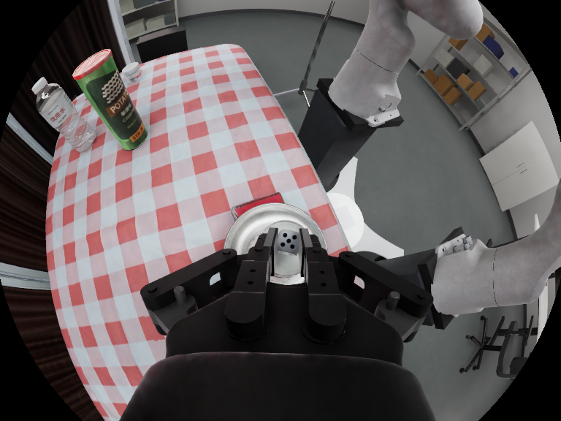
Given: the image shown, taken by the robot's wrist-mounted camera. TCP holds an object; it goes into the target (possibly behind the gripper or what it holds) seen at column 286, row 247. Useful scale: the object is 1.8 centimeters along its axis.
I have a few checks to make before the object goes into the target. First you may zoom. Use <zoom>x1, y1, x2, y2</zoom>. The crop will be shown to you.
<zoom>240, 190, 340, 290</zoom>
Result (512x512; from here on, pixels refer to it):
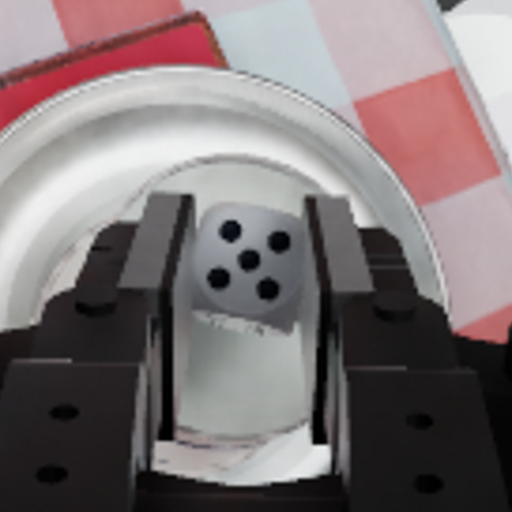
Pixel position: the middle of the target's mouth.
(238, 294)
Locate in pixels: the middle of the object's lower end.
(249, 280)
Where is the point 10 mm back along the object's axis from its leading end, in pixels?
(249, 269)
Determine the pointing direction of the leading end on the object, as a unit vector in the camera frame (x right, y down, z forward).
[0.04, 0.34, 0.94]
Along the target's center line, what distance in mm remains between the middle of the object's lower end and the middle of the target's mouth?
Unclear from nearly end-on: about 10 to 29 mm. A side view would help.
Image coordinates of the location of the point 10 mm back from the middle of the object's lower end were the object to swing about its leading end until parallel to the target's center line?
(263, 270)
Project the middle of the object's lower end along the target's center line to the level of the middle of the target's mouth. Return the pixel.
(234, 292)
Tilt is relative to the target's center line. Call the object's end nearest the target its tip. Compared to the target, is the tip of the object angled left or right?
Right.
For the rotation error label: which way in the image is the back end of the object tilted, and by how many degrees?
Left, 12°
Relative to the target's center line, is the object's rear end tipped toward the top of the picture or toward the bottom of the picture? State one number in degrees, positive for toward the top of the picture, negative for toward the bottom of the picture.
1
